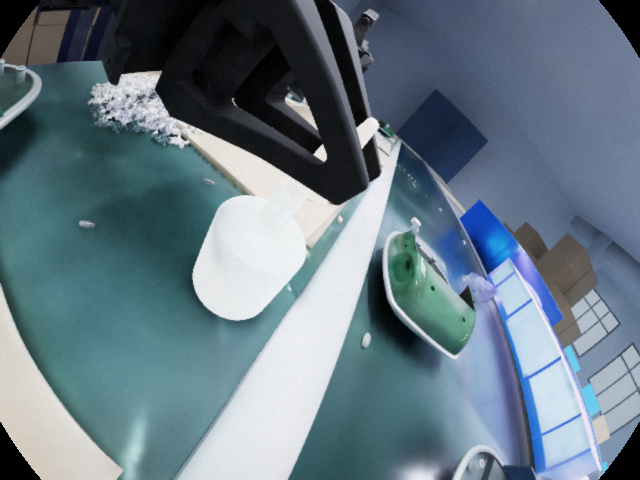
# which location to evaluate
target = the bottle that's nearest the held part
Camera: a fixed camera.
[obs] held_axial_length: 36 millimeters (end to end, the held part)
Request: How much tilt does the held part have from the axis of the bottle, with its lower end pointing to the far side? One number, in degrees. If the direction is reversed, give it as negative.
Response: 8
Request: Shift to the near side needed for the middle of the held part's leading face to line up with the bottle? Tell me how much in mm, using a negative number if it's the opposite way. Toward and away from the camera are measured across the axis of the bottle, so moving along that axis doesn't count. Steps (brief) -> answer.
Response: Lower end at (313, 186), bottle at (293, 189)
Gap along the axis ≈ 4.2 mm
Pushed straight on, it lands at (307, 193)
Its miss has a component of 4.6 px to the far side
Scale that way ≈ 1.07 px/mm
Offset = 4.6 / 1.07 = 4.3 mm
Answer: 4.3
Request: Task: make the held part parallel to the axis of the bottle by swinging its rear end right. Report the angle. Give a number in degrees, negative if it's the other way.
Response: -4
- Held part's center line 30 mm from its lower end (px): (364, 134)
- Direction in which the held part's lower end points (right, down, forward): [-0.61, 0.51, 0.61]
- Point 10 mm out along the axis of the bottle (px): (307, 170)
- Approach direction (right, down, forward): [-0.58, 0.63, 0.51]
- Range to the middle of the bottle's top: 10.0 cm
